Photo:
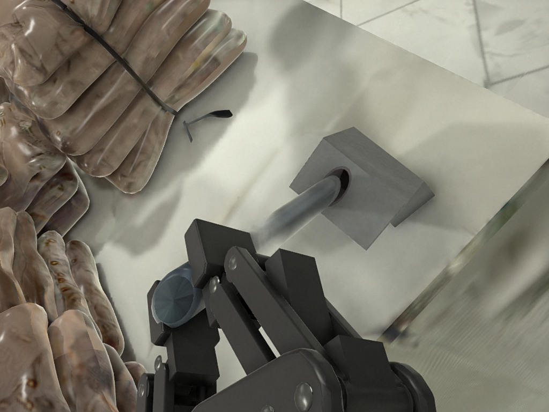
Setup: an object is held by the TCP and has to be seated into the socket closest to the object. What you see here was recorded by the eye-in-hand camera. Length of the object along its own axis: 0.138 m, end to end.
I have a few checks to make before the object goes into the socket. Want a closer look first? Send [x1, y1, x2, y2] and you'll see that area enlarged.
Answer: [240, 110, 370, 240]
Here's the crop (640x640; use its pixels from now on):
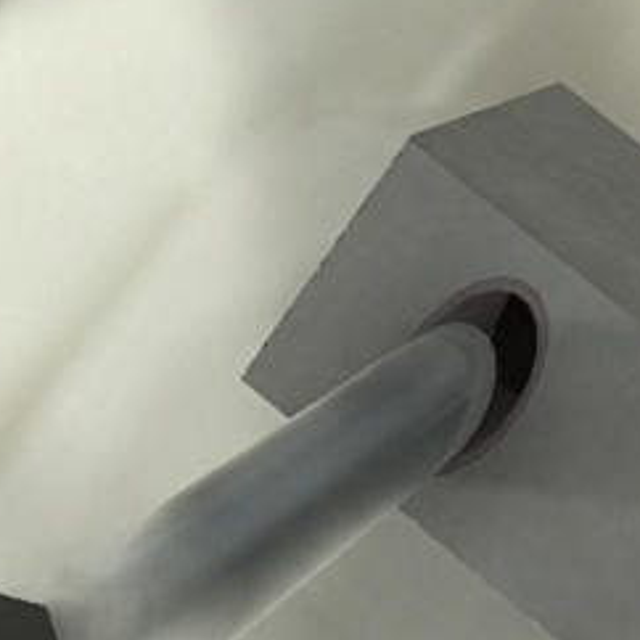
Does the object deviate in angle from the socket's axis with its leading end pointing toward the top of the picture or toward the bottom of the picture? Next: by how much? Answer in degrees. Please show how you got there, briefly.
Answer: Leading end at (429, 403)
50 mm back along its center line: (252, 532)
If it were straight, that would be at (243, 525)
The difference has a component of 5.8 px toward the bottom of the picture
At about 11.33 px/mm, that's 5.8 / 11.33 = 0.5 mm
Its back end leans asin(0.5 / 50) = 1° that way, so its leading end points toward the top of the picture
Final answer: Up, 1°
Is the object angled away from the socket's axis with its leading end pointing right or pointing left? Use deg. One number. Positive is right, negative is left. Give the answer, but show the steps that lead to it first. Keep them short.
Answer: Leading end at (429, 403)
50 mm back along its center line: (252, 532)
If it were straight, that would be at (243, 525)
The difference has a component of 9.6 px right
At about 10.98 px/mm, that's 9.6 / 10.98 = 0.9 mm
Its back end leans asin(0.9 / 50) = 1° that way, so its leading end points left
Final answer: -1
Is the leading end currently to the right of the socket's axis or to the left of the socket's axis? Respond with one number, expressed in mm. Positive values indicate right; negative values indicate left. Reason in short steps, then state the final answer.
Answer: Leading end at (429, 403), socket at (463, 378)
Gap along the axis ≈ 3.3 mm
Pushed straight in, it lands at (439, 396)
Its miss has a component of 23.7 px left
Scale that way ≈ 9.32 px/mm
Offset = 23.7 / 9.32 = 2.5 mm
Final answer: -2.5
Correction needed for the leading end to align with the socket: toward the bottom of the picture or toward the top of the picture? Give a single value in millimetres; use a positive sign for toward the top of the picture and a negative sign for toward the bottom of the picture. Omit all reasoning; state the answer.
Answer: 2.1
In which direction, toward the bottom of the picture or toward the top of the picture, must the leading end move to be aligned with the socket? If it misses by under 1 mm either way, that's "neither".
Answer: Up
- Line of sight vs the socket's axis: 21°
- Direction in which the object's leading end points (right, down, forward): [0.39, -0.24, 0.89]
